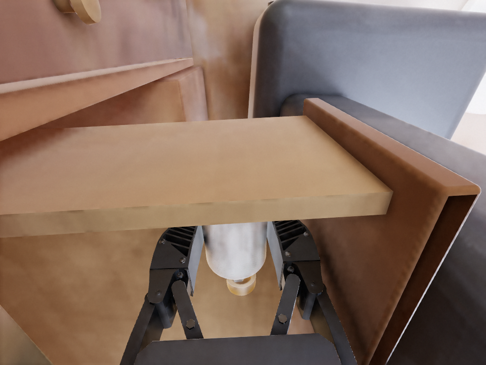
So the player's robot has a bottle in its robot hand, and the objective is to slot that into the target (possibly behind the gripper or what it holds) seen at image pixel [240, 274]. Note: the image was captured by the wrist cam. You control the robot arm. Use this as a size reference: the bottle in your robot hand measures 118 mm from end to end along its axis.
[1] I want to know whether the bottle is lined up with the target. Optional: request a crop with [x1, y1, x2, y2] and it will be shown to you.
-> [180, 210, 280, 310]
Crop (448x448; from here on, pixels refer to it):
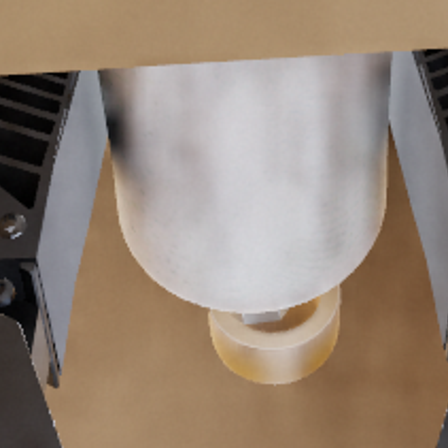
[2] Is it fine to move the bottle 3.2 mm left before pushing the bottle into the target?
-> No. That move goes the wrong way. Shift the bottle 3.2 mm right. Then slide it straight in.
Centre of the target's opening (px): (273, 290)
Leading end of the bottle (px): (257, 286)
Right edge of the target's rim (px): (321, 287)
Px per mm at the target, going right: 4.9
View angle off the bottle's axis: 39°
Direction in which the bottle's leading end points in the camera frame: [0.02, 0.87, 0.50]
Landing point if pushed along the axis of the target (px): (257, 290)
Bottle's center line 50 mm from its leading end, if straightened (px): (246, 94)
